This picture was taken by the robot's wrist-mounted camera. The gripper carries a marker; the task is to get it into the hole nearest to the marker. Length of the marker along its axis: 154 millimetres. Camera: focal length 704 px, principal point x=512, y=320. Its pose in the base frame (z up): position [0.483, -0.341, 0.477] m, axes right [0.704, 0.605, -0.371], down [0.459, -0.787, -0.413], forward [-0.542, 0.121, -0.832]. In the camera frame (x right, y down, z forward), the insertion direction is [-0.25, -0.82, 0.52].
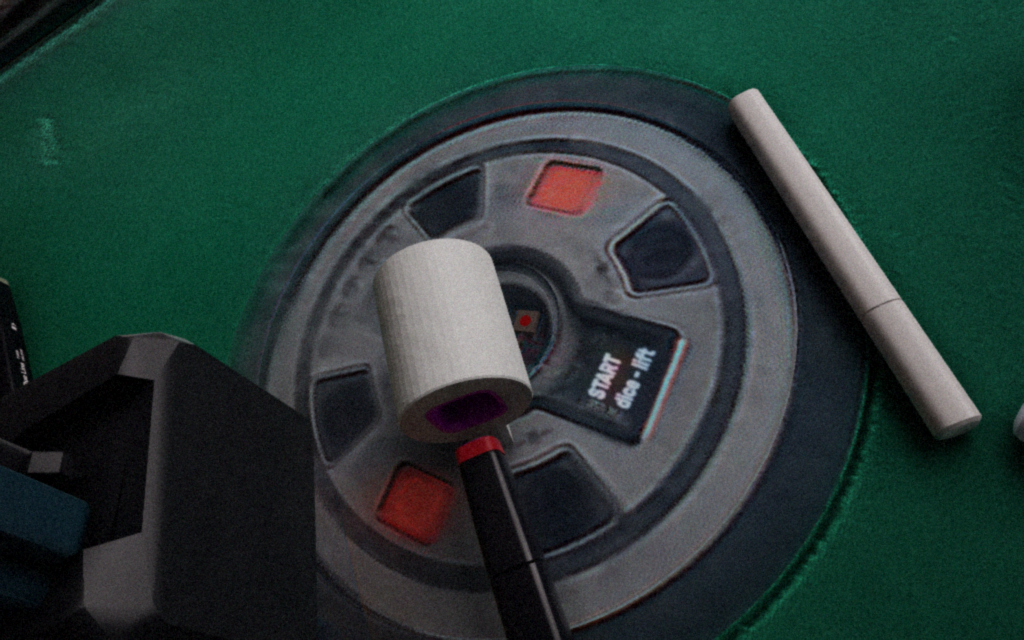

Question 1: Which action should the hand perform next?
Tilt the marker's rear end 4 deg left and 4 deg closer to the camera, pivoting on its leading end. Move the marker 9 mm closer to the camera. Then slide it straight in.
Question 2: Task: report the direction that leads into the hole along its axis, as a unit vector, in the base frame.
[-0.83, 0.55, 0.00]
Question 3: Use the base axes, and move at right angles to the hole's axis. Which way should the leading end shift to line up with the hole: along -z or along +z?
+z
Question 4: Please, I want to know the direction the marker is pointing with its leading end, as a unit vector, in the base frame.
[-0.85, 0.52, 0.09]
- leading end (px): x=476, y=444
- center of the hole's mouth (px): x=467, y=412
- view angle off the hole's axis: 65 deg
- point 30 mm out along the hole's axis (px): x=492, y=513
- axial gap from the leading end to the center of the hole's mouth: 7 mm
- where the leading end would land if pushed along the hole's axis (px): x=471, y=423
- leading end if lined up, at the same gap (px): x=472, y=433
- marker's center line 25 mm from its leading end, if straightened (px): x=497, y=528
